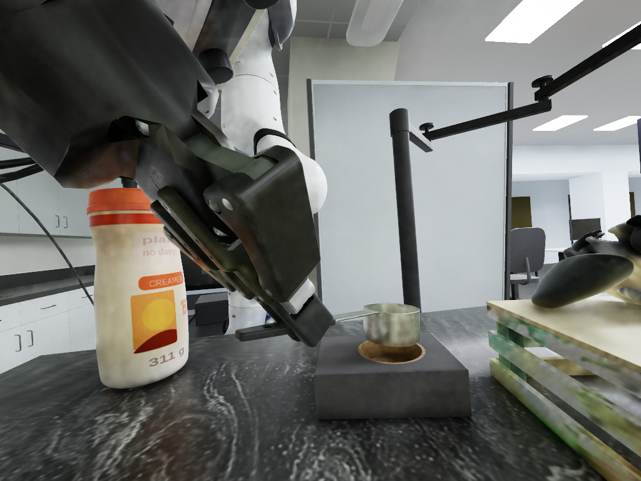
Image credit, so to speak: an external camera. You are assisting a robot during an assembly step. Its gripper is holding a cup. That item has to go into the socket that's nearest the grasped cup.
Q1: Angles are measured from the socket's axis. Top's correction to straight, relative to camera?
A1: 4° toward the camera.

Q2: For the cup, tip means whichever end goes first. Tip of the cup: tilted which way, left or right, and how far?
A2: 4° to the left
